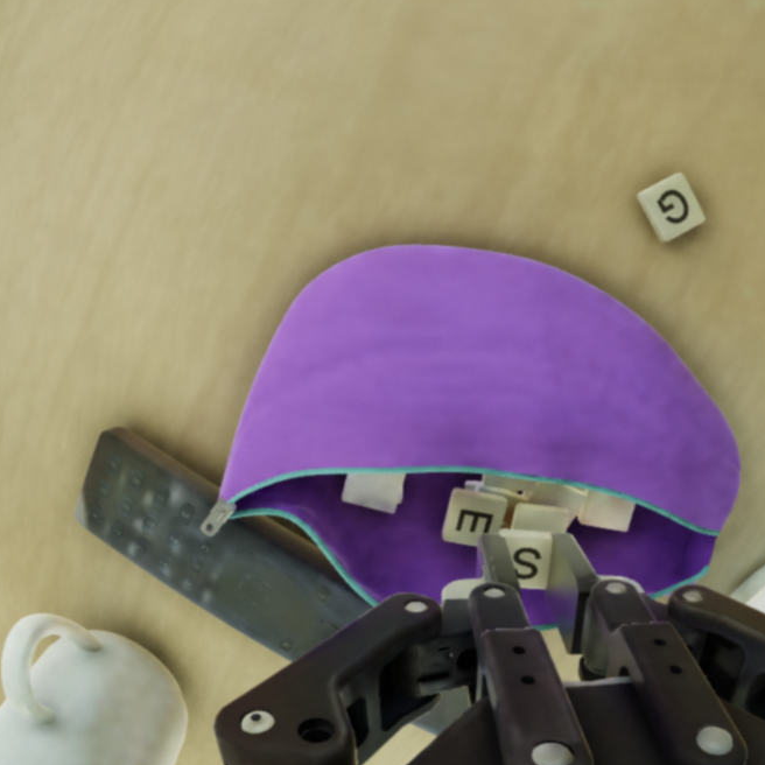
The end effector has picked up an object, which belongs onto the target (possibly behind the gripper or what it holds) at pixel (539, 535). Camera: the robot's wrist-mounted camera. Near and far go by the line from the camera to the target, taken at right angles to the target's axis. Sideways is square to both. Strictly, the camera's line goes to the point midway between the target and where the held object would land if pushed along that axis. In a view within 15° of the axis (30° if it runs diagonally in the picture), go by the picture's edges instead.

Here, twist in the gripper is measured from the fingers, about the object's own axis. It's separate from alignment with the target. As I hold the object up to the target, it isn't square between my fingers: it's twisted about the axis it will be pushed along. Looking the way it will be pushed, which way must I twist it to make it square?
Counterclockwise
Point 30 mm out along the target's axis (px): (557, 583)
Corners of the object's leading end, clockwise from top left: (499, 527), (558, 532), (546, 582), (489, 578)
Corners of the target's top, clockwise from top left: (517, 507), (571, 513), (559, 560), (507, 556)
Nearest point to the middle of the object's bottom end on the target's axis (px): (548, 560)
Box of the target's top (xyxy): [507, 507, 571, 560]

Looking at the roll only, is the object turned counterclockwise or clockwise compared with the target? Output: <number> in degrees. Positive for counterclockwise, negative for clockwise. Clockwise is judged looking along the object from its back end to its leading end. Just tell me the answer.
1.2
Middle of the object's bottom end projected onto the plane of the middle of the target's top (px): (516, 530)
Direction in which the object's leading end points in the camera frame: [0.01, -0.38, 0.92]

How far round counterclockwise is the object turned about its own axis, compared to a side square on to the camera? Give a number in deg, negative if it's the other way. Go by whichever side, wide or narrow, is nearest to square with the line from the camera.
-24.3
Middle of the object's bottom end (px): (523, 556)

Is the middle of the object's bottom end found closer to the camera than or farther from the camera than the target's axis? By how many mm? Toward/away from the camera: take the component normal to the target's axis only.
5 mm closer
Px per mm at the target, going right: 2.9
